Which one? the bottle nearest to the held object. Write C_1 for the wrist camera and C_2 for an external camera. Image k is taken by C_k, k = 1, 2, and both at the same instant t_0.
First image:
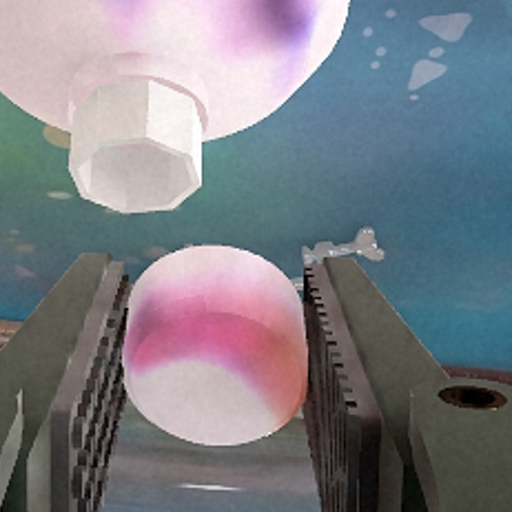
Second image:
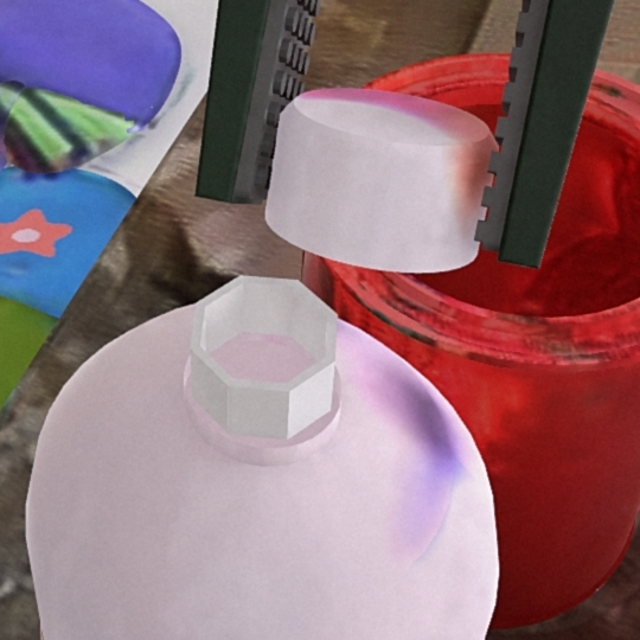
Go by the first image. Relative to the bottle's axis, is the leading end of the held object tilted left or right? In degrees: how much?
1° right
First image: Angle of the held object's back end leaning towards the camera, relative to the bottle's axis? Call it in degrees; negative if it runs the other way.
27
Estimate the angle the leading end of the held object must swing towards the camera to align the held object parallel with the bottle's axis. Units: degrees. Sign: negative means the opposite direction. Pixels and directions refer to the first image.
27
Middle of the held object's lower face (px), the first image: (215, 319)
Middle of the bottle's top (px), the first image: (135, 177)
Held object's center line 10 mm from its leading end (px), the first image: (215, 357)
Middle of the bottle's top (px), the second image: (263, 331)
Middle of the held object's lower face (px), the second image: (369, 230)
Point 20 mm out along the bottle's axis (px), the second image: (266, 240)
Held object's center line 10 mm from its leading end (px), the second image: (381, 158)
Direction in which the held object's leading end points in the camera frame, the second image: [-0.07, 0.94, 0.34]
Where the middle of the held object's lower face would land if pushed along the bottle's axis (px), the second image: (355, 354)
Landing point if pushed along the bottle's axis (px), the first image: (216, 179)
